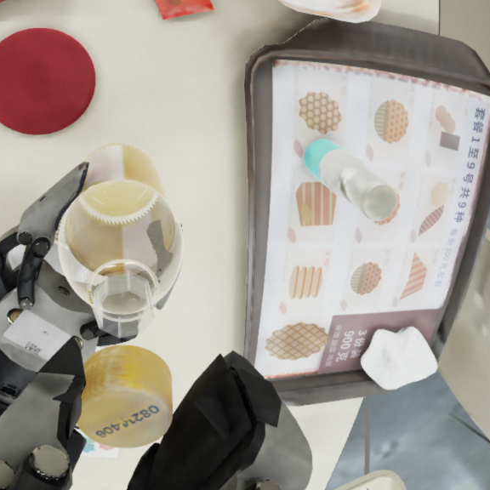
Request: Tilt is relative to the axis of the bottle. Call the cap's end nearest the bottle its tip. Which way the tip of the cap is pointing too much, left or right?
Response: It points too much to the right.
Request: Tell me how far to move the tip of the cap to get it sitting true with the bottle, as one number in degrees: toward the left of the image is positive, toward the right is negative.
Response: 4°
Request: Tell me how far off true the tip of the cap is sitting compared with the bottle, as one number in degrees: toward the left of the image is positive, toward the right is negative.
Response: -4°
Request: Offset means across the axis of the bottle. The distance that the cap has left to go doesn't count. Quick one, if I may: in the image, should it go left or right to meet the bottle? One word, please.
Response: right
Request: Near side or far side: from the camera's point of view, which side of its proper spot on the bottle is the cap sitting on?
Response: Near side
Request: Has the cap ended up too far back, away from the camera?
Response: No
